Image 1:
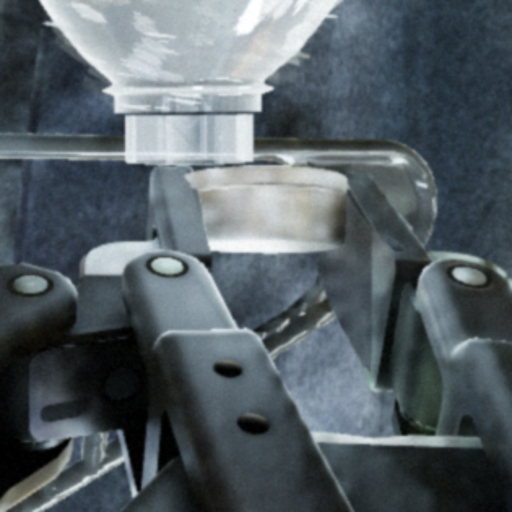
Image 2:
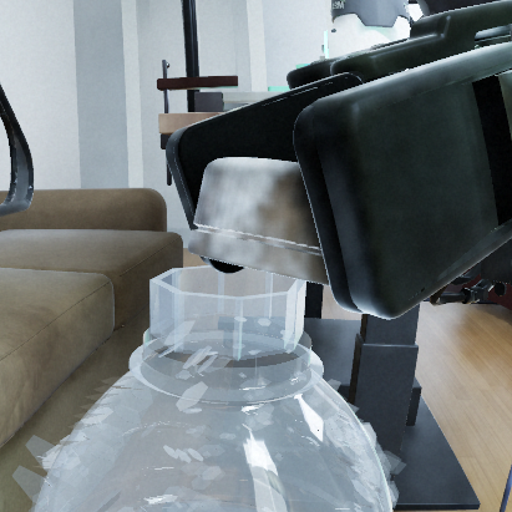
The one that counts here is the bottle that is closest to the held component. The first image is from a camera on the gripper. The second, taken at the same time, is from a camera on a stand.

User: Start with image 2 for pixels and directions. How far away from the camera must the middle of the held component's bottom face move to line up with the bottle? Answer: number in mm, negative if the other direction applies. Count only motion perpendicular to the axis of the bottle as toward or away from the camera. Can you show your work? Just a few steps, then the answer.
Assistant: Image 2: leading end at (296, 273), bottle at (229, 279)
Image 1: leading end at (262, 179), bottle at (187, 161)
Let g be the gap along the axis, d the offset away from image 2's camera, and s the offset to the right in image 2
s ≈ 9.1 mm
In image 2 it looks 1.0 mm out along the axis: 0.98 g + 0.22 d - 0.01 s = 1.0
In image 1 it looks 12.9 mm across the axis (right is positive): -0.77 d + 0.64 s = 12.9
Solving: g = 3.2 mm, d = -9.2 mm
Answer: +9.2
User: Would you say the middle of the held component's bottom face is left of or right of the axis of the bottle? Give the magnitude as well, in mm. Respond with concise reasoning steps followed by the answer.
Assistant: Leading end at (296, 273), bottle at (229, 279)
Gap along the axis ≈ 3.1 mm
Pushed straight on, it lands at (294, 298)
Its miss has a component of 66.0 px right
Scale that way ≈ 7.23 px/mm
Offset = 66.0 / 7.23 = 9.1 mm
Answer: Right, 9.1 mm
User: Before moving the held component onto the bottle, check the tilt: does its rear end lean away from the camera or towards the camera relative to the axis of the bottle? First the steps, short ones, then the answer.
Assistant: If it were straight, the held component would be seen about 78° from end-on
It's seen about 88° from end-on
Its rear end leans 88 - 78 = 10° away from the camera, so its leading end points towards the camera
Answer: Away
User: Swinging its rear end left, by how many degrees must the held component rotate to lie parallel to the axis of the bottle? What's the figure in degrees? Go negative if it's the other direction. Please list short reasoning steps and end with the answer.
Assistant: Leading end at (296, 273)
10 mm back along its center line: (310, 195)
If it were straight, that would be at (298, 194)
The difference has a component of 13.1 px right
At about 7.82 px/mm, that's 13.1 / 7.82 = 1.7 mm
Its rear end leans asin(1.7 / 10) = 10° that way, so its leading end points left
Answer: +10
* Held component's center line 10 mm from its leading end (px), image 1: (262, 236)
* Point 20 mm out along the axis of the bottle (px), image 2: (229, 140)
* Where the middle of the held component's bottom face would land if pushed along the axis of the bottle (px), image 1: (262, 161)
